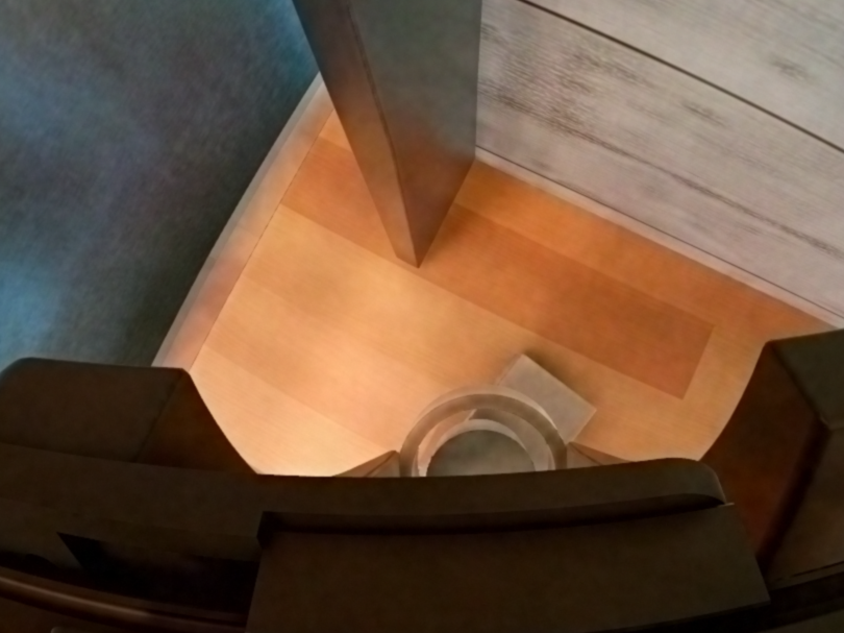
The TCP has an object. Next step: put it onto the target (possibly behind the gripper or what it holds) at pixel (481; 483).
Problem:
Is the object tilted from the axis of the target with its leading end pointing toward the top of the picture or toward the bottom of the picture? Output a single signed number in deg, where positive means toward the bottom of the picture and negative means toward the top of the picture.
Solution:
-5.8

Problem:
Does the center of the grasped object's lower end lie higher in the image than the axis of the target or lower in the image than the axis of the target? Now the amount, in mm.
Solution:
Higher, 7 mm
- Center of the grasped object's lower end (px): [483, 460]
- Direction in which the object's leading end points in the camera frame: [0.01, 0.20, 0.98]
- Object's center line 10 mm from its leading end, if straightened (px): [483, 467]
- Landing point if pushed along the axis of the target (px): [482, 458]
